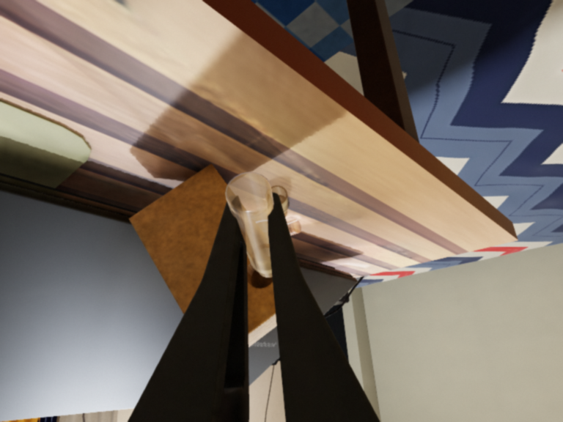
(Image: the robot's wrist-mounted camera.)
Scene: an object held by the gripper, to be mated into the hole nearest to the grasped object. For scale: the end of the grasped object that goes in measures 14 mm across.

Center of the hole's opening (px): (260, 273)
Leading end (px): (268, 266)
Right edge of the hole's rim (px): (275, 272)
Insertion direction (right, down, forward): [0.12, 0.39, 0.91]
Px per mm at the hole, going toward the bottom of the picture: 2.0
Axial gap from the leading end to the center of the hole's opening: 9 mm
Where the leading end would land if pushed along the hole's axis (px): (271, 271)
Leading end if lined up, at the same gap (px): (257, 268)

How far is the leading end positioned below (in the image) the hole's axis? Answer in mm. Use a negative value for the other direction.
-1

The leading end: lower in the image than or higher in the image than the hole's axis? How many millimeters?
1 mm higher

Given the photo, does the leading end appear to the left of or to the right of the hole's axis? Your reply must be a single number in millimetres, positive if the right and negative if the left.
5

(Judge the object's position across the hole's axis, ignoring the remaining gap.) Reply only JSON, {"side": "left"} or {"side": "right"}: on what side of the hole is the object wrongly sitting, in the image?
{"side": "right"}

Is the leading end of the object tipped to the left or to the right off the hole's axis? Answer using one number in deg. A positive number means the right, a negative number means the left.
-4

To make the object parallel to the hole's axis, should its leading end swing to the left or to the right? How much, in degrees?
4° right

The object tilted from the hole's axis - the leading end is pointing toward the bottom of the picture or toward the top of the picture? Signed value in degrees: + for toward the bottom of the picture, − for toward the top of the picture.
5

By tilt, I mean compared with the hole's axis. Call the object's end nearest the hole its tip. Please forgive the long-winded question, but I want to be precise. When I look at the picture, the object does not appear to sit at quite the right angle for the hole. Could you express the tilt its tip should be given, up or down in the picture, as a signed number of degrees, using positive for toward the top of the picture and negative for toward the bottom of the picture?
+5°
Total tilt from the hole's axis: 6°
